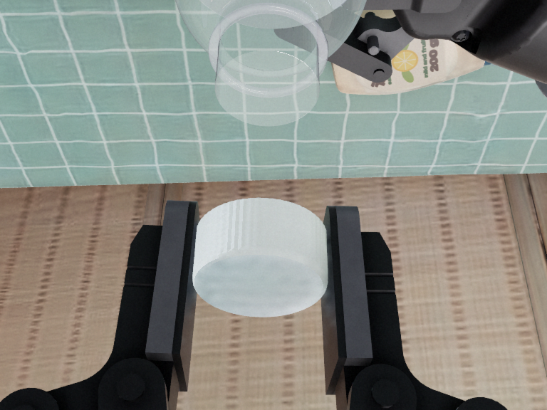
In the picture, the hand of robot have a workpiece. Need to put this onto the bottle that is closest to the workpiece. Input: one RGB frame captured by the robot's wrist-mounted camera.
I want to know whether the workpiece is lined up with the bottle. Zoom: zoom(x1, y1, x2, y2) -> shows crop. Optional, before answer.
zoom(70, 0, 410, 340)
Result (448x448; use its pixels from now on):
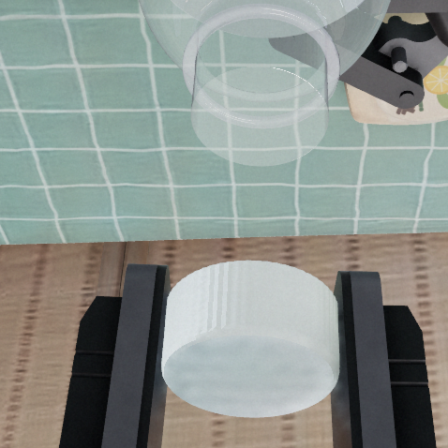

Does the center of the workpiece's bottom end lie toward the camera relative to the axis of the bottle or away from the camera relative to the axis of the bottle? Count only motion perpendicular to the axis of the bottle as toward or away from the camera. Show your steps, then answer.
Leading end at (252, 311), bottle at (259, 120)
Gap along the axis ≈ 34.8 mm
Pushed straight on, it lands at (256, 163)
Its miss has a component of 43.5 px away from the camera
Scale that way ≈ 3.59 px/mm
Offset = 43.5 / 3.59 = 12.1 mm
Final answer: Away

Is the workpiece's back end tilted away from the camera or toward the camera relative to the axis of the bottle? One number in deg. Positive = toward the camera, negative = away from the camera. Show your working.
Leading end at (252, 311)
10 mm back along its center line: (250, 360)
If it were straight, that would be at (251, 360)
The difference has a component of 0.6 px toward the camera
At about 2.88 px/mm, that's 0.6 / 2.88 = 0.2 mm
Its back end leans asin(0.2 / 10) = 1° that way, so its leading end points away from the camera
Final answer: 1
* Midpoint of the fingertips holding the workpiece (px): (250, 325)
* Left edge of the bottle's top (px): (189, 118)
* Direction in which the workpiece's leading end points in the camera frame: [0.02, -0.80, 0.59]
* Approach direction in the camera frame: [0.01, -0.82, 0.58]
